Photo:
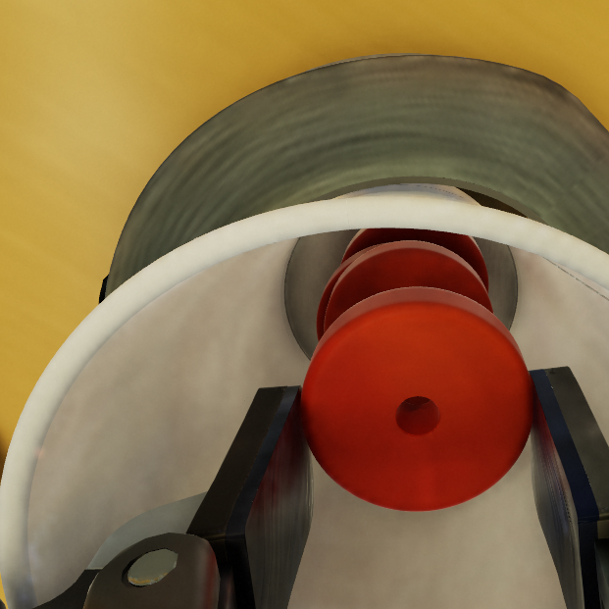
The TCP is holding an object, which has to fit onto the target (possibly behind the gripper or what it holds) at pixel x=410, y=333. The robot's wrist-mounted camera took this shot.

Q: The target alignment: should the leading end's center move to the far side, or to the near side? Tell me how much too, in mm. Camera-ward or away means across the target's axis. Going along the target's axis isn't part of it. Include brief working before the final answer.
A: Leading end at (417, 386), target at (410, 333)
Gap along the axis ≈ 29.9 mm
Pushed straight on, it lands at (415, 321)
Its miss has a component of 11.9 px to the near side
Scale that way ≈ 4.38 px/mm
Offset = 11.9 / 4.38 = 2.7 mm
Answer: Far side, 2.7 mm
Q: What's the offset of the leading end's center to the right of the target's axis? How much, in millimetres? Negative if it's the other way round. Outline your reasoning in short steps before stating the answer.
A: Leading end at (417, 386), target at (410, 333)
Gap along the axis ≈ 29.9 mm
Pushed straight on, it lands at (415, 321)
Its miss has a component of 5.3 px right
Scale that way ≈ 4.68 px/mm
Offset = 5.3 / 4.68 = 1.1 mm
Answer: 1.1
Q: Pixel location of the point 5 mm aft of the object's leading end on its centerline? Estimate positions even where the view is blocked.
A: (417, 400)
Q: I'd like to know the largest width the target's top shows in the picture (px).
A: 170 px
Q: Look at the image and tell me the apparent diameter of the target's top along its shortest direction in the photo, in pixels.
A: 157 px
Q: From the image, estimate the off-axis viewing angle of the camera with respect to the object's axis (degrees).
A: 28 deg
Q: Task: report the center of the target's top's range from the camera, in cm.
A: 14.6 cm
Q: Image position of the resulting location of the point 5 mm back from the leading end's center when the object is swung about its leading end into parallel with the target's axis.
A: (418, 400)
